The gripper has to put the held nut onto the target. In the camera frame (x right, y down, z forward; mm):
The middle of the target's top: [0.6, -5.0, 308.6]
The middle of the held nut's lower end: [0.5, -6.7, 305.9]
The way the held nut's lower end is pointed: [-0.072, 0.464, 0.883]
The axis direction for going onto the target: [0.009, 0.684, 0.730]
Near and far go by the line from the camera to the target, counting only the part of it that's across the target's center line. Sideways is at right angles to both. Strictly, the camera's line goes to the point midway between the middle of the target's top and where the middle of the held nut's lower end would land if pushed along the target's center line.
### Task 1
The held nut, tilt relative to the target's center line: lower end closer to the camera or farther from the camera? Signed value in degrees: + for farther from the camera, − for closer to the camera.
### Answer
15
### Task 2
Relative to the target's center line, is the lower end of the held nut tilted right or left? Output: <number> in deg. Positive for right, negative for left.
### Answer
-5
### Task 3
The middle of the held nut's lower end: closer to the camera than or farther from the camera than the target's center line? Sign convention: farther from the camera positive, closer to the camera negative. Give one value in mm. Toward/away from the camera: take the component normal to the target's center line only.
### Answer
-0.6
